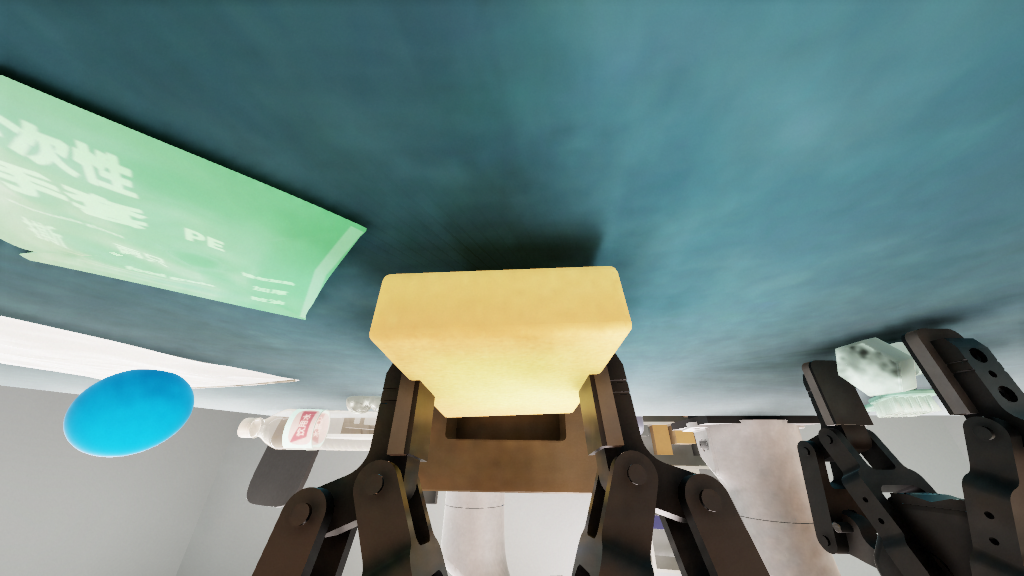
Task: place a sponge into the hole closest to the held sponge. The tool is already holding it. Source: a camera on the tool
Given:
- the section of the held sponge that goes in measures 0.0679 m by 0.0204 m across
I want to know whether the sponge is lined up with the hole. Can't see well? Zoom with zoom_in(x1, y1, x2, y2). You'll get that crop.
zoom_in(380, 290, 600, 510)
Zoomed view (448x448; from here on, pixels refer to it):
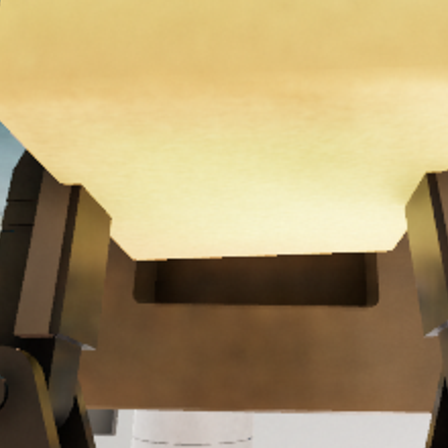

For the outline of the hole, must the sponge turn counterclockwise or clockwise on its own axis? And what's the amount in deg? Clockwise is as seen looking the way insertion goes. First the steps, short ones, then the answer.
Across its leading end, its midline runs from (134, 220) to (389, 210)
Matched to the hole, that would run from (135, 214) to (390, 216)
So it's rolled about 3° counterclockwise
Final answer: clockwise, 3°

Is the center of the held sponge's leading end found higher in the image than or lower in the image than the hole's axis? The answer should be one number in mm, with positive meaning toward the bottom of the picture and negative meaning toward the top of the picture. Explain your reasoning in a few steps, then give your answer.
Leading end at (261, 215), hole at (256, 259)
Gap along the axis ≈ 30.1 mm
Pushed straight in, it lands at (265, 231)
Its miss has a component of 28.0 px toward the top of the picture
Scale that way ≈ 3.54 px/mm
Offset = 28.0 / 3.54 = 7.9 mm
Final answer: -7.9

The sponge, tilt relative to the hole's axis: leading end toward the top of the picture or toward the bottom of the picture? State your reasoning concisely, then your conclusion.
Leading end at (261, 215)
50 mm back along its center line: (250, 150)
If it were straight, that would be at (251, 174)
The difference has a component of 24.4 px toward the top of the picture
At about 5.22 px/mm, that's 24.4 / 5.22 = 4.7 mm
Its rear end leans asin(4.7 / 50) = 5° that way, so its leading end points toward the bottom of the picture
Final answer: down
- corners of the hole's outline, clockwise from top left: (141, 214), (374, 217), (380, 307), (131, 303)
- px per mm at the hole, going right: 3.3
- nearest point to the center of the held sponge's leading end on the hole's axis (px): (250, 247)
